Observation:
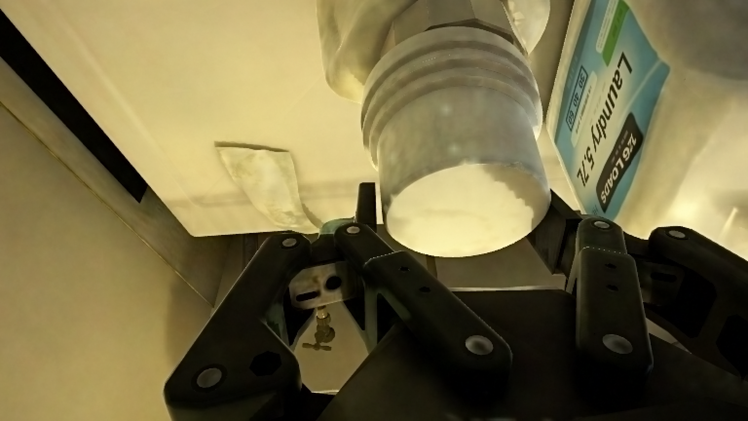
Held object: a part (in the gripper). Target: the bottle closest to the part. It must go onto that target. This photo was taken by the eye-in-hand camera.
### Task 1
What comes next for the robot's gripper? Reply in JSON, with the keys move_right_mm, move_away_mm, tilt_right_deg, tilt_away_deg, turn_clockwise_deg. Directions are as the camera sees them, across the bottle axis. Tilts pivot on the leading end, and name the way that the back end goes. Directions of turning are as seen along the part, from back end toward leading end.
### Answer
{"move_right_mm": 5.3, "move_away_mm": -3.1, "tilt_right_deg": 1, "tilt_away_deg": 0, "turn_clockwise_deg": 0}
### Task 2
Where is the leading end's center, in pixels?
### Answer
[444, 103]
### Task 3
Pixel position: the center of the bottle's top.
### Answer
[454, 91]
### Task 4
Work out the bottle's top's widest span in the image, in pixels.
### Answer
152 px
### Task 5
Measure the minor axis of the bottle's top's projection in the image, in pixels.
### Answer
118 px
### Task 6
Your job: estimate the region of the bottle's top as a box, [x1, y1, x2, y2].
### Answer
[382, 19, 529, 143]
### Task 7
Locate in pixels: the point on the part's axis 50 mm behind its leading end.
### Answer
[459, 189]
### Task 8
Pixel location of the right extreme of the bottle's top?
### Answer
[531, 70]
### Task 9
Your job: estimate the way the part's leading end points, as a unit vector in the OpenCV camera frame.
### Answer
[-0.01, -0.80, 0.60]
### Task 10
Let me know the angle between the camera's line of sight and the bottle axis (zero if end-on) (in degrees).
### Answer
38.4°
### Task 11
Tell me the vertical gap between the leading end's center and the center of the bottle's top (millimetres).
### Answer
3 mm
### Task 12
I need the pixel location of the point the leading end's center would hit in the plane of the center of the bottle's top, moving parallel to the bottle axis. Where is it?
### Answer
[444, 99]
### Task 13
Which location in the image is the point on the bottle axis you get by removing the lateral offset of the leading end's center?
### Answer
[455, 95]
